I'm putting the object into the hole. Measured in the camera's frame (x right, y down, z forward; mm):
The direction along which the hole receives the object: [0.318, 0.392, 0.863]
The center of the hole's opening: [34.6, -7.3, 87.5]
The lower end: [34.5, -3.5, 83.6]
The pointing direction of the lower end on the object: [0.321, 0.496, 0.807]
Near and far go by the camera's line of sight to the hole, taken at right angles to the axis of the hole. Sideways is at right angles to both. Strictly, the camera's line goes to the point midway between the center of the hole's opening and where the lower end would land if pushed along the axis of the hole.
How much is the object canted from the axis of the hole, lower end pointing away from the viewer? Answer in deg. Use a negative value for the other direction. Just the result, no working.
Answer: -7

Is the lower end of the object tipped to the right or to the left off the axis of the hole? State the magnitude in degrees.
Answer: 2° right

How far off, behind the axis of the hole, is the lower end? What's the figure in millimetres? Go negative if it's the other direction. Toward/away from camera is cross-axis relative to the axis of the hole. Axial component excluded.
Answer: -4.9

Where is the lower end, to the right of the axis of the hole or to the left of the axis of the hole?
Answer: right
